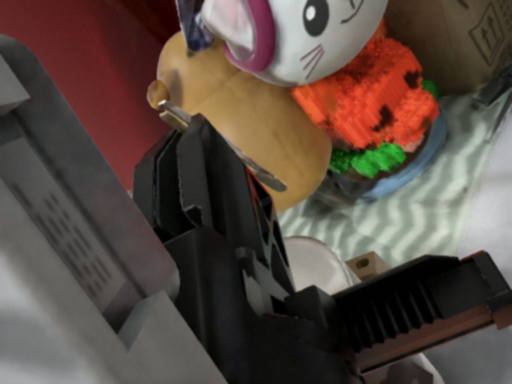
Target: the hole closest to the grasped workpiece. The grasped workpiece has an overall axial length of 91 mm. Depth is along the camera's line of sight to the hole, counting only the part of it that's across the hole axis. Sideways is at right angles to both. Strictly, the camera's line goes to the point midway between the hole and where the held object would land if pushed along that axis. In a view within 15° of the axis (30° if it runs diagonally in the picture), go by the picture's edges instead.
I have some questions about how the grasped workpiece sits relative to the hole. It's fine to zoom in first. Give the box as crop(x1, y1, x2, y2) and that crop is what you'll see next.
crop(200, 80, 400, 280)
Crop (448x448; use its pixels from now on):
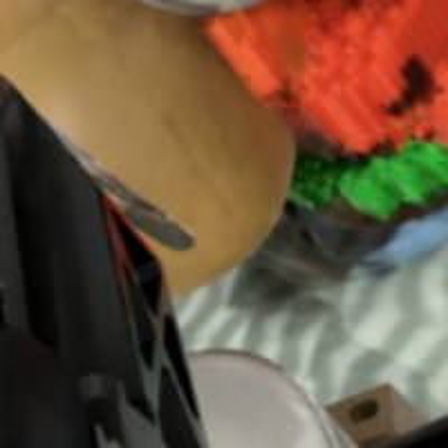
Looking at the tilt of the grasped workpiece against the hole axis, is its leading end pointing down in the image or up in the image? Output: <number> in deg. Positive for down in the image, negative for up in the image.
-5
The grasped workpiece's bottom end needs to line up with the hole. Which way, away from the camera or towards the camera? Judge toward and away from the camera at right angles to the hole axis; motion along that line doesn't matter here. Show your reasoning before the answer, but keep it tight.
Leading end at (188, 245), hole at (363, 411)
Gap along the axis ≈ 65.4 mm
Pushed straight in, it lands at (354, 403)
Its miss has a component of 11.8 px away from the camera
Scale that way ≈ 3.13 px/mm
Offset = 11.8 / 3.13 = 3.8 mm
=> Towards
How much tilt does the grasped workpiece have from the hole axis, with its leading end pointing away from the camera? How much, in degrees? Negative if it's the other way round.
28
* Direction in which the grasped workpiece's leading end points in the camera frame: [0.45, 0.27, 0.85]
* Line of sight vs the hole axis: 44°
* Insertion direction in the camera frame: [0.64, 0.57, 0.52]
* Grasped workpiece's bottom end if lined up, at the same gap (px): (196, 252)
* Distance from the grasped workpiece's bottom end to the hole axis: 3.8 mm
